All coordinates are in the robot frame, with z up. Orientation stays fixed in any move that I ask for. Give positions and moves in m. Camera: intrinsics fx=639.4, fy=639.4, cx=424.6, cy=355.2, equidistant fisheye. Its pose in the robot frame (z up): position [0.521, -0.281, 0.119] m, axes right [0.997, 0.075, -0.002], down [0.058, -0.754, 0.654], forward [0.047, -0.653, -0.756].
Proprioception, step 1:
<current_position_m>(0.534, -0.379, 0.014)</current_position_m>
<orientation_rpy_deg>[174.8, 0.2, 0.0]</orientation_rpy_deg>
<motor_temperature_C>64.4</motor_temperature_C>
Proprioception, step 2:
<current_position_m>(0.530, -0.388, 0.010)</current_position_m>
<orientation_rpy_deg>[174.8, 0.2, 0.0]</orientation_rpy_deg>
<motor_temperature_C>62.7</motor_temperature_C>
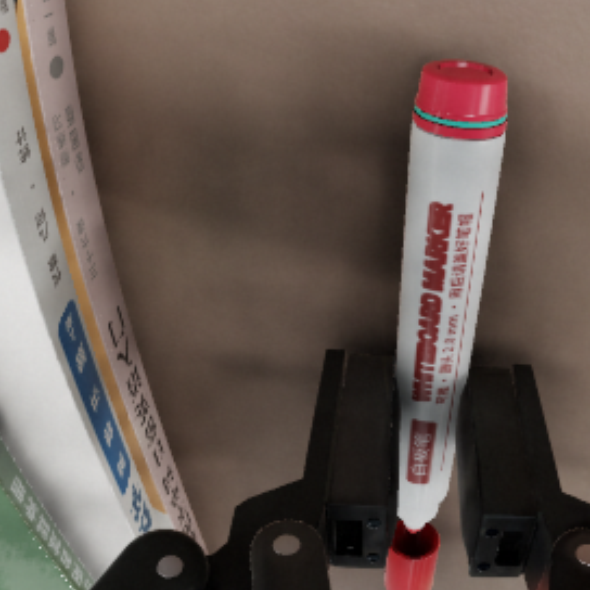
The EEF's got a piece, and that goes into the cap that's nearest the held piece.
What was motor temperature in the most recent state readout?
62.7 C
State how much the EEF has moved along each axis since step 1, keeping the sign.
(-0.004, -0.009, -0.004)
